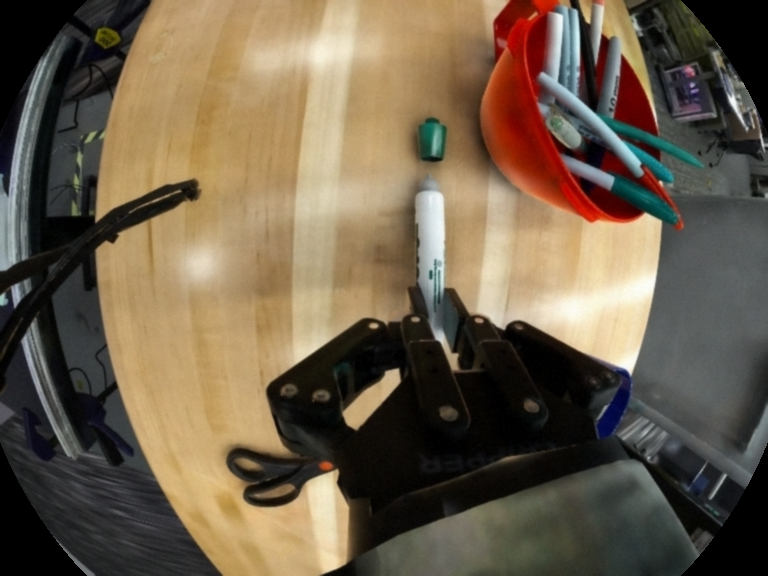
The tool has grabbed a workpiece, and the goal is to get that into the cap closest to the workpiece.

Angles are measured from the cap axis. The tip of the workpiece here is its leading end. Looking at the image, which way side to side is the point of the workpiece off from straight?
Left

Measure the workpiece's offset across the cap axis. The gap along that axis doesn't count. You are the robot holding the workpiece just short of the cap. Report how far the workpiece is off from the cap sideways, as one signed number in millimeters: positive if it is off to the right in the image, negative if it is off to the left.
-2 mm

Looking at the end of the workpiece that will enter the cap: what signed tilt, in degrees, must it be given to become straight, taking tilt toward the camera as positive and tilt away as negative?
14°

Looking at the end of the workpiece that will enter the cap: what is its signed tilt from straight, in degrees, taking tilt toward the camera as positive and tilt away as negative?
-14°
